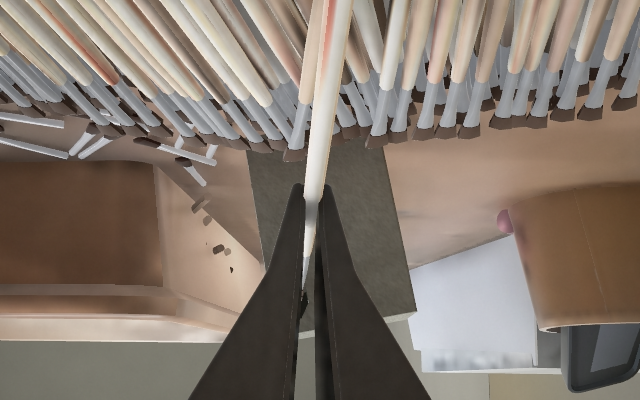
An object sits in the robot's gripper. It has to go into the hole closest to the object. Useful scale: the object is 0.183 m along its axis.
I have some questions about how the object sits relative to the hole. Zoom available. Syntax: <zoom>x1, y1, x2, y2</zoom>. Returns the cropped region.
<zoom>270, 240, 370, 340</zoom>
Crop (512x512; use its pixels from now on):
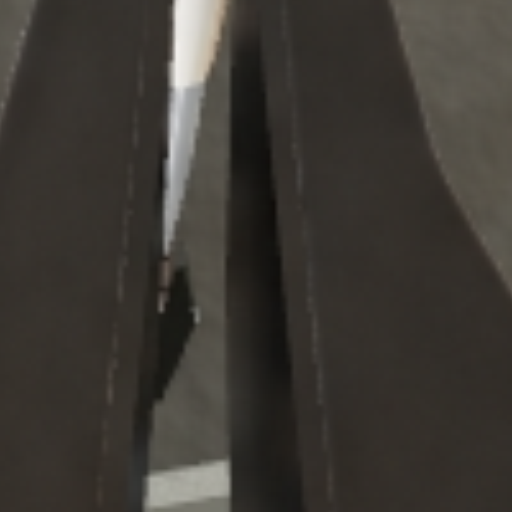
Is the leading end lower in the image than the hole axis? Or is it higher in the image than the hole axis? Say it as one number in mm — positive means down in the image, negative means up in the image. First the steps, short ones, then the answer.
Leading end at (153, 269), hole at (147, 321)
Gap along the axis ≈ 8.2 mm
Pushed straight in, it lands at (155, 283)
Its miss has a component of 38.1 px up in the image
Scale that way ≈ 15.32 px/mm
Offset = 38.1 / 15.32 = 2.5 mm
Answer: -2.5
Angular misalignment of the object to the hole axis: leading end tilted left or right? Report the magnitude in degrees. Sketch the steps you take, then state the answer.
Leading end at (153, 269)
30 mm back along its center line: (173, 122)
If it were straight, that would be at (145, 207)
The difference has a component of 27.5 px right
At about 17.77 px/mm, that's 27.5 / 17.77 = 1.5 mm
Its back end leans asin(1.5 / 30) = 3° that way, so its leading end points left
Answer: Left, 3 degrees
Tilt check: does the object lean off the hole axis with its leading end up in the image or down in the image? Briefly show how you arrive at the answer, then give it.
Leading end at (153, 269)
30 mm back along its center line: (173, 122)
If it were straight, that would be at (145, 207)
The difference has a component of 86.3 px up in the image
At about 17.67 px/mm, that's 86.3 / 17.67 = 4.9 mm
Its back end leans asin(4.9 / 30) = 9° that way, so its leading end points down in the image
Answer: Down
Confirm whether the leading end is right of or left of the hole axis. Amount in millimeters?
Right, 0.5 mm
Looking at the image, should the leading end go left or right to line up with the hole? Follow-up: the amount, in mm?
Left, 0.5 mm
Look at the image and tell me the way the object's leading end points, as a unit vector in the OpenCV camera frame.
[-0.06, 0.39, 0.92]
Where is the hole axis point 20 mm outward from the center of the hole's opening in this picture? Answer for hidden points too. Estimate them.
(142, 287)
